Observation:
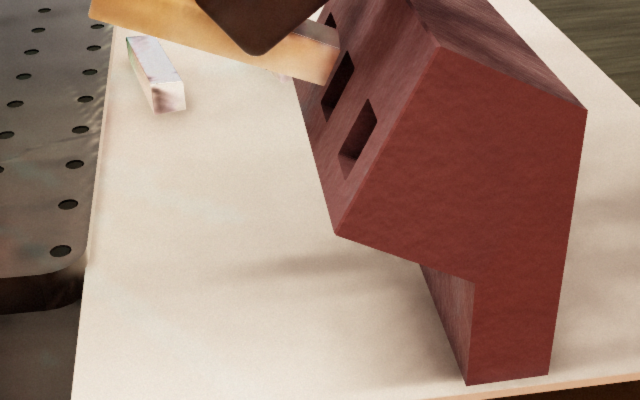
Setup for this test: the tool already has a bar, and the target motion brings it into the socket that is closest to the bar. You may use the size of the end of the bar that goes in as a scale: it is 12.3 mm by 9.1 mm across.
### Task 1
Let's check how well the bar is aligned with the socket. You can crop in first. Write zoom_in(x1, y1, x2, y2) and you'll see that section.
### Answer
zoom_in(170, 0, 430, 260)
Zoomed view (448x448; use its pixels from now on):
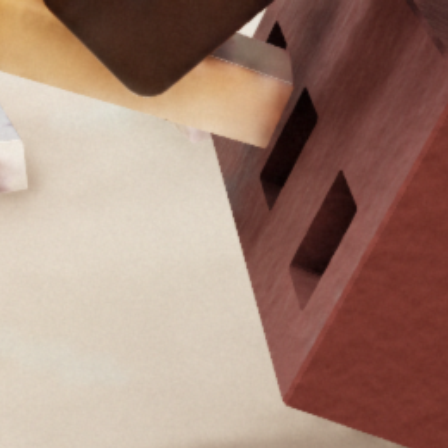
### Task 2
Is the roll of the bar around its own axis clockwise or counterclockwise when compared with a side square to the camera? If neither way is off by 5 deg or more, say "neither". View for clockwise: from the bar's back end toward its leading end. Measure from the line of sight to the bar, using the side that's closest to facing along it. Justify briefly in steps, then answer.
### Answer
Across its leading end, its midline runs from [264, 132] to [295, 67]
Square to the camera, that would run from [267, 139] to [291, 61]
So it's rolled about 30° clockwise
Final answer: clockwise
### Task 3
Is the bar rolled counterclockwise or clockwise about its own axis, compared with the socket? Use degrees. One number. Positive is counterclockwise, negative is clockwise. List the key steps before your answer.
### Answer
Across its leading end, its midline runs from [264, 132] to [295, 67]
Matched to the socket, that would run from [265, 136] to [294, 63]
So it's rolled about 13° clockwise
Final answer: -13
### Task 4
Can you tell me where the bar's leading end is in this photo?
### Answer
[279, 100]
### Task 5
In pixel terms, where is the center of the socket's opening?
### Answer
[287, 148]
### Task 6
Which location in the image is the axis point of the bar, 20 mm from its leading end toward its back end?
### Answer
[144, 57]
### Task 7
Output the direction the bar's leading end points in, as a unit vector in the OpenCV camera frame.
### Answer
[0.93, 0.25, 0.28]
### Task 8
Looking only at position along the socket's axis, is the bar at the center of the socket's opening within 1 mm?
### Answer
no
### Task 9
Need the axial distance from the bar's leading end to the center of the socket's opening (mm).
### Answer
3.3
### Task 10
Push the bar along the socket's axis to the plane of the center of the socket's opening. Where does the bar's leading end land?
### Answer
[300, 109]
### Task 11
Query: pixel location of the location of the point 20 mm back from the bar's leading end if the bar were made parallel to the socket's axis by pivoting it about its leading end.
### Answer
[148, 46]
